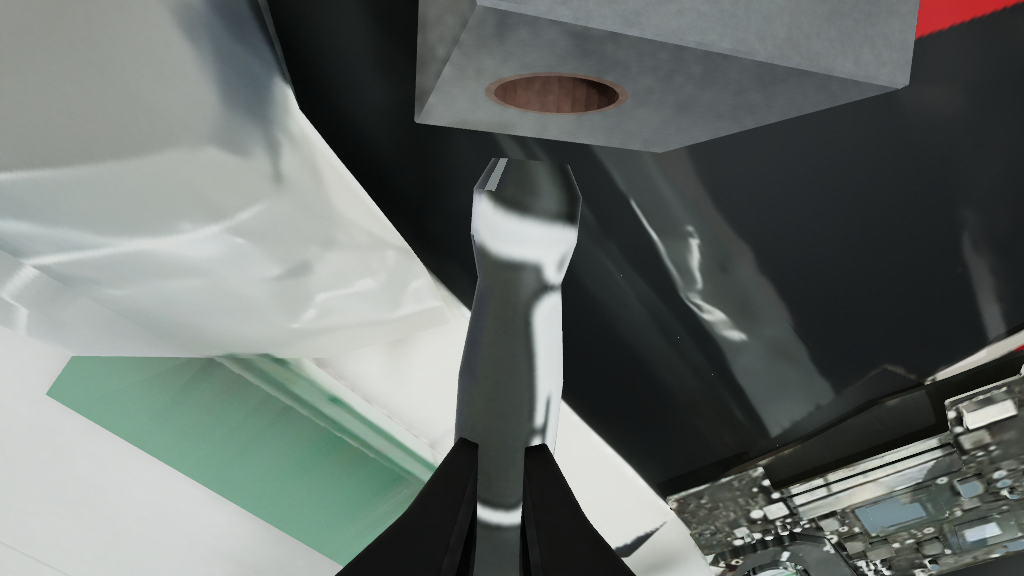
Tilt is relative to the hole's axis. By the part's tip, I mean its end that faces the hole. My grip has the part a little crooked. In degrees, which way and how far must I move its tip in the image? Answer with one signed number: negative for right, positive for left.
2°
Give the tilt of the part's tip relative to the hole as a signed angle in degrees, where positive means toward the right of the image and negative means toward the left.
+2°
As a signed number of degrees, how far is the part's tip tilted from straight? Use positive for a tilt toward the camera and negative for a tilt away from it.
+7°
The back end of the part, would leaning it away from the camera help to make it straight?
No
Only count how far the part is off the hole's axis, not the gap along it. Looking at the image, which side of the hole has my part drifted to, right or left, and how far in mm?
Left, 4 mm
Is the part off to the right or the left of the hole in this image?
The left
